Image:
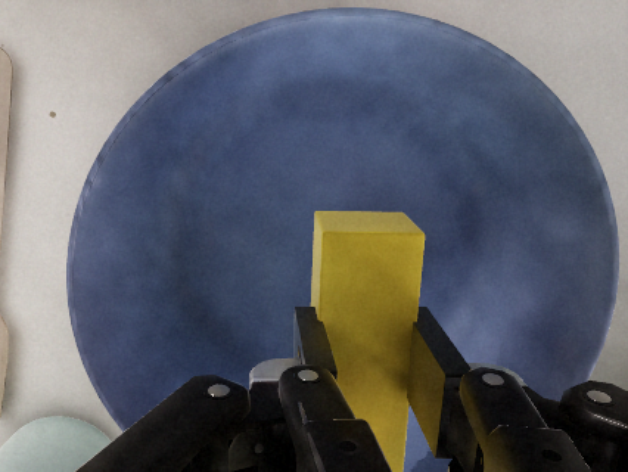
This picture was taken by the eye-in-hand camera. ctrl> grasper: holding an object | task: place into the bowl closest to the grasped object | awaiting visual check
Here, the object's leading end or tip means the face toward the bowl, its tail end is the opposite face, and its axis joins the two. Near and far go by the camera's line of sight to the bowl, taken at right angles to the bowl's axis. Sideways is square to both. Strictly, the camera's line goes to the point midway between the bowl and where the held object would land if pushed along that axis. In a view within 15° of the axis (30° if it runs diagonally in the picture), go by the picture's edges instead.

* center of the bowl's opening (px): [338, 298]
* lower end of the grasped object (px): [351, 338]
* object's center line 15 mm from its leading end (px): [358, 361]
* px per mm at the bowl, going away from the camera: 3.0
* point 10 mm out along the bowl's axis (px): [343, 311]
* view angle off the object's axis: 26.3 degrees
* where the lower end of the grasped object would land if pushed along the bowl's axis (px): [348, 331]
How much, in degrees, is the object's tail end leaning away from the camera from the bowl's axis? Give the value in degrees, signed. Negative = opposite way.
-0.4
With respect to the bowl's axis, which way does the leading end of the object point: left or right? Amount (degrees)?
0.8 degrees right
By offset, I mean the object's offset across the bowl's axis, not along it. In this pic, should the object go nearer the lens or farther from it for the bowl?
Nearer
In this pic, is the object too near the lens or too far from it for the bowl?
Too far
